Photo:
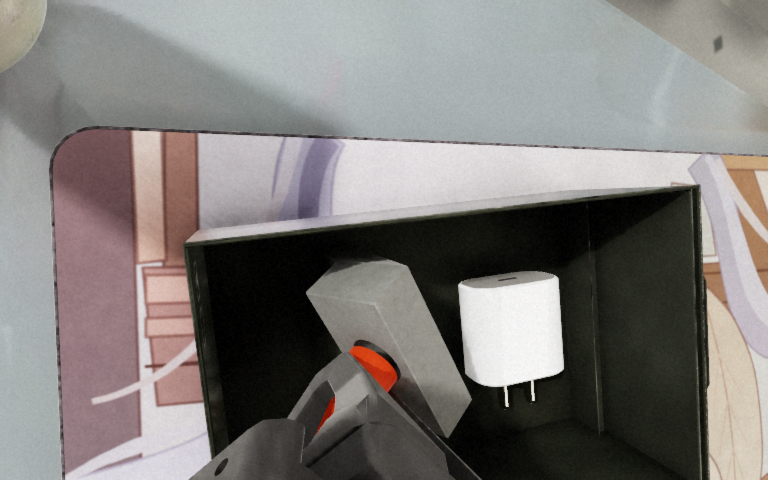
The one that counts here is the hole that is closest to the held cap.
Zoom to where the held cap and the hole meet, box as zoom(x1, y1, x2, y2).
zoom(320, 300, 420, 400)
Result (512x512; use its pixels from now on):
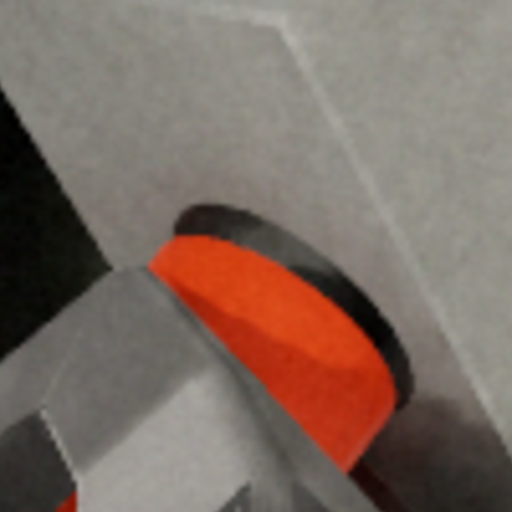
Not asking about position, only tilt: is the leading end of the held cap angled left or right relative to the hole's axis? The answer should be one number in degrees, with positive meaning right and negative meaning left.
-3.7
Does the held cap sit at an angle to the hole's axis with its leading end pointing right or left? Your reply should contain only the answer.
left
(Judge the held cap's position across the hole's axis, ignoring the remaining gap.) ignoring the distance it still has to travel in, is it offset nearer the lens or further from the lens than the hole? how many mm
further from the lens, 3 mm
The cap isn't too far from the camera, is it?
Yes, it is.
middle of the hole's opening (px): x=290, y=310
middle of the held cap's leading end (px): x=274, y=331
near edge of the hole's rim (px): x=330, y=259
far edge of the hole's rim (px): x=253, y=356
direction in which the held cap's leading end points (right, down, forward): [0.52, -0.64, 0.57]
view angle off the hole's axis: 65.9°
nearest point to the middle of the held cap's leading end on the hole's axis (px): x=284, y=318
